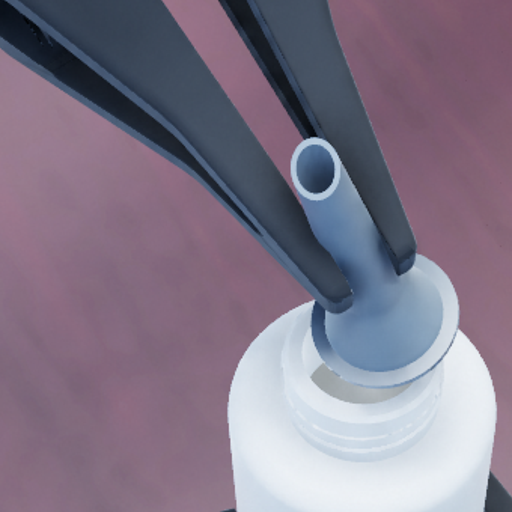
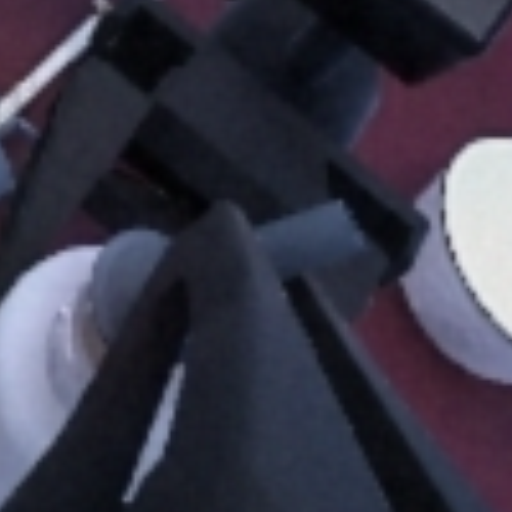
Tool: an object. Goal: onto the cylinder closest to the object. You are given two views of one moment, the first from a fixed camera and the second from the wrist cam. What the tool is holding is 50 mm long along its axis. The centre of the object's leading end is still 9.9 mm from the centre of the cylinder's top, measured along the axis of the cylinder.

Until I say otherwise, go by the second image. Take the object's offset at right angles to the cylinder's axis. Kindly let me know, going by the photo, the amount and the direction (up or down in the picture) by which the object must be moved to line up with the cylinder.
Down, 3.0 mm

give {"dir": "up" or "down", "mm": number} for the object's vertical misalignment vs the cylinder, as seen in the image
{"dir": "up", "mm": 3.0}

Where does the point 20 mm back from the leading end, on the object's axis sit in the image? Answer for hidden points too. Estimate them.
(222, 271)

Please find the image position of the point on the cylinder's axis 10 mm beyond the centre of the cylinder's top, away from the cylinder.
(156, 319)

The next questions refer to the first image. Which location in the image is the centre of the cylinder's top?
(363, 351)

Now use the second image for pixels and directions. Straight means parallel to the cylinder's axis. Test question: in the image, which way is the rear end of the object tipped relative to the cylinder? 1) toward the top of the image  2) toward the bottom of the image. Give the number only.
2

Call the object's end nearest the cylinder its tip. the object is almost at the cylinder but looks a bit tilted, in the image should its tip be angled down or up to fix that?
its tip should be angled down.

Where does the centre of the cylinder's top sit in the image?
(135, 336)

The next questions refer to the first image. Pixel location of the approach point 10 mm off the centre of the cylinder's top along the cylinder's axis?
(363, 315)

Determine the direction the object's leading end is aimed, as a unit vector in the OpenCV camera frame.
[0.23, 0.37, 0.90]

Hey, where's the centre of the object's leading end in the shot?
(385, 319)

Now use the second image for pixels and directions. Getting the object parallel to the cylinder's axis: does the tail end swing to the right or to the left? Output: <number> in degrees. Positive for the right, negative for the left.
-14

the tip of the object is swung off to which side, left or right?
left

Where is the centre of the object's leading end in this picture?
(146, 299)

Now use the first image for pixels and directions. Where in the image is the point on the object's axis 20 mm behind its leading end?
(358, 261)

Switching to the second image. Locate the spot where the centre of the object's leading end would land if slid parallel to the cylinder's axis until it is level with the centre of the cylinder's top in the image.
(126, 317)

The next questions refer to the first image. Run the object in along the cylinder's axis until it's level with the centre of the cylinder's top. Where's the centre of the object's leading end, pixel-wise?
(384, 354)

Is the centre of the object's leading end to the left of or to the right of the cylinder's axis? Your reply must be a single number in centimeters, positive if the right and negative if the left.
+0.34
